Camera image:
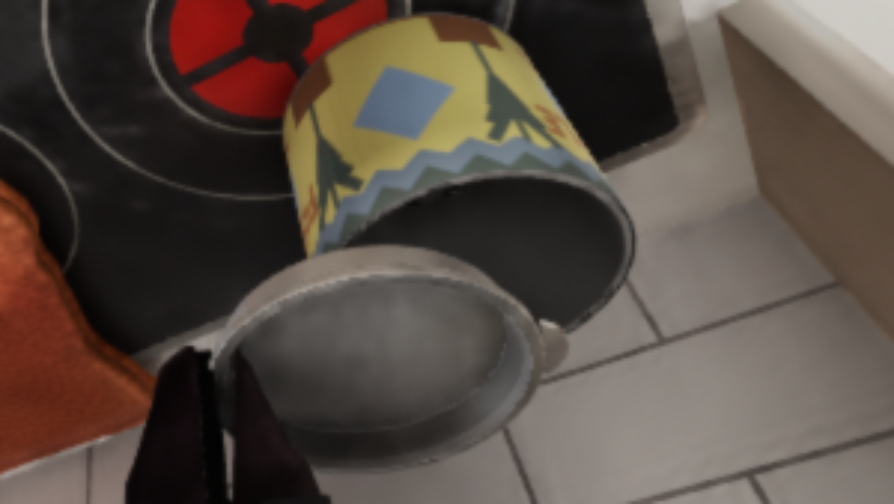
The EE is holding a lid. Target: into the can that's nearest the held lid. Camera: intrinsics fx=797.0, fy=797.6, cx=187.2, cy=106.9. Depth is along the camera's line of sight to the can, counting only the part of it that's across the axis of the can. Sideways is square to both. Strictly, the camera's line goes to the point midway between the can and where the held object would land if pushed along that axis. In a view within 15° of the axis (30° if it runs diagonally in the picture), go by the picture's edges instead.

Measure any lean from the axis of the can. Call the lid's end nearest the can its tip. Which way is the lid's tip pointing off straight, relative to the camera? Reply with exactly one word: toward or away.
away
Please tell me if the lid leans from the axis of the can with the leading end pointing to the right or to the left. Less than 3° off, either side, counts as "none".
none
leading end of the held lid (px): (364, 344)
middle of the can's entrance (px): (473, 282)
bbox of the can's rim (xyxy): [327, 178, 624, 366]
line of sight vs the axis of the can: 55°
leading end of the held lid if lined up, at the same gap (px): (483, 307)
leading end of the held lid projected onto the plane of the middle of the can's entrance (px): (358, 320)
